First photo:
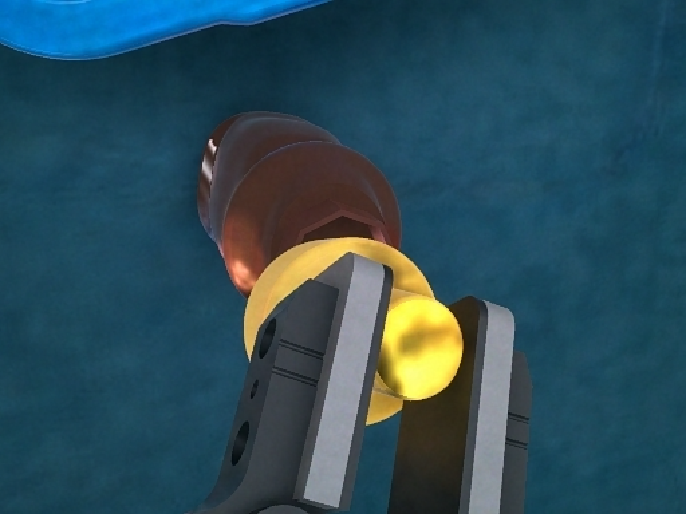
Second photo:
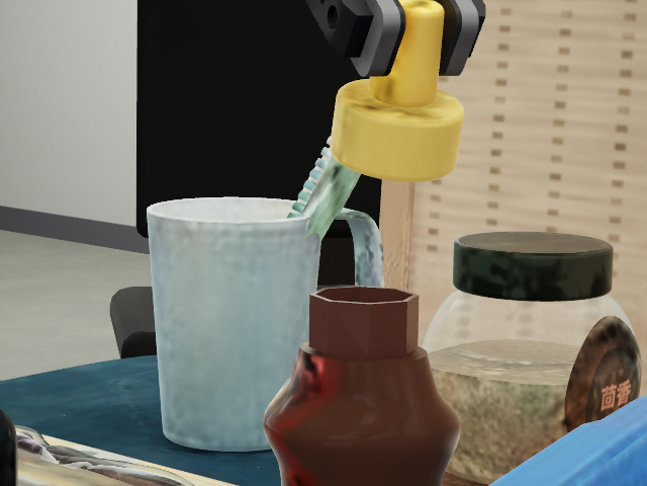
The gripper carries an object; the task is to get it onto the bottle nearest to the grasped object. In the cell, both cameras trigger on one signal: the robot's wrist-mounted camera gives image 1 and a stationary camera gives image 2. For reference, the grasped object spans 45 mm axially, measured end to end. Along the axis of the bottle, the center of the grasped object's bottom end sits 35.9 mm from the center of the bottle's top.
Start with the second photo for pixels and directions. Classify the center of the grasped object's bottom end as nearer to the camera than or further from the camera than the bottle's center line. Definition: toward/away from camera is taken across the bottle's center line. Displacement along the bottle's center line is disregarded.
Further
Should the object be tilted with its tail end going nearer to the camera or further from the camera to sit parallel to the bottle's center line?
Further
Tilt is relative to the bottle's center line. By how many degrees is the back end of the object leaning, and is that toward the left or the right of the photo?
7°, toward the right.
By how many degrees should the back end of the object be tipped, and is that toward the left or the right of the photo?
7°, toward the left.
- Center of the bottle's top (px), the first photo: [343, 268]
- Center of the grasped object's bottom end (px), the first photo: [326, 325]
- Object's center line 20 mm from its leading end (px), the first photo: [360, 333]
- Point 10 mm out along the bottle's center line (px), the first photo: [353, 279]
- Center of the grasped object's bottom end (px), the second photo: [392, 160]
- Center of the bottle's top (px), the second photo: [364, 294]
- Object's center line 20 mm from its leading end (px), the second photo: [402, 92]
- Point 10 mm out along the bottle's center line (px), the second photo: [365, 258]
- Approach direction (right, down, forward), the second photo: [-0.02, 0.99, 0.15]
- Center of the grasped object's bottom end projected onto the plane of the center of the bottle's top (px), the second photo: [389, 288]
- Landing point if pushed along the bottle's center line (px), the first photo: [294, 278]
